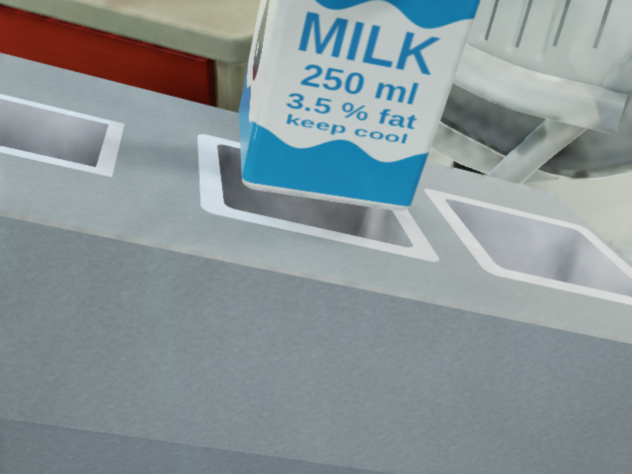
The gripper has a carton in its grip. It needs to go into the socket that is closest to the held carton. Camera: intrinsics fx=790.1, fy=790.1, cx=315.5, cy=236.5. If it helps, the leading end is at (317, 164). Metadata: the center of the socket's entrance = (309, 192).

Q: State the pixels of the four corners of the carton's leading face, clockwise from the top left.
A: (237, 118), (379, 142), (408, 216), (241, 191)
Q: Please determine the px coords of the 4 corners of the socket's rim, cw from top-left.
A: (216, 142), (373, 180), (416, 249), (224, 207)
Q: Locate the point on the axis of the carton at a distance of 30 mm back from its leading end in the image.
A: (348, 46)
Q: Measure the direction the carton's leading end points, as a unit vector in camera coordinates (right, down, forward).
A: [-0.23, 0.83, 0.51]
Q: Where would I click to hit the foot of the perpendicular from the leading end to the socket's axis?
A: (317, 164)
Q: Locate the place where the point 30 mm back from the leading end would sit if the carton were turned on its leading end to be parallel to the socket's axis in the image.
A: (355, 44)
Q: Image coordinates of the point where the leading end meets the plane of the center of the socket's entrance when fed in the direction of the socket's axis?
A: (308, 191)
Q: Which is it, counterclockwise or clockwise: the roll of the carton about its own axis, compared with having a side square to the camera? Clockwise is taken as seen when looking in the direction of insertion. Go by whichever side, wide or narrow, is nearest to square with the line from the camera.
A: Counterclockwise
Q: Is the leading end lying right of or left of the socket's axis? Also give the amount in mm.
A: Left, 0.1 mm
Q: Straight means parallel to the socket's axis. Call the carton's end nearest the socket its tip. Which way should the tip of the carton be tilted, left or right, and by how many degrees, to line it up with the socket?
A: Left, 3 degrees
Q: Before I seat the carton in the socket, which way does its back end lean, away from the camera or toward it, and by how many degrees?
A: Toward the camera, by 9 degrees.
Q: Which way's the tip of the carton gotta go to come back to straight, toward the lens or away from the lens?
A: Toward
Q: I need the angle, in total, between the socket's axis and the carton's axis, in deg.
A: 10°
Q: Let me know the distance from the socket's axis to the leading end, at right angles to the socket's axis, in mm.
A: 0.1 mm
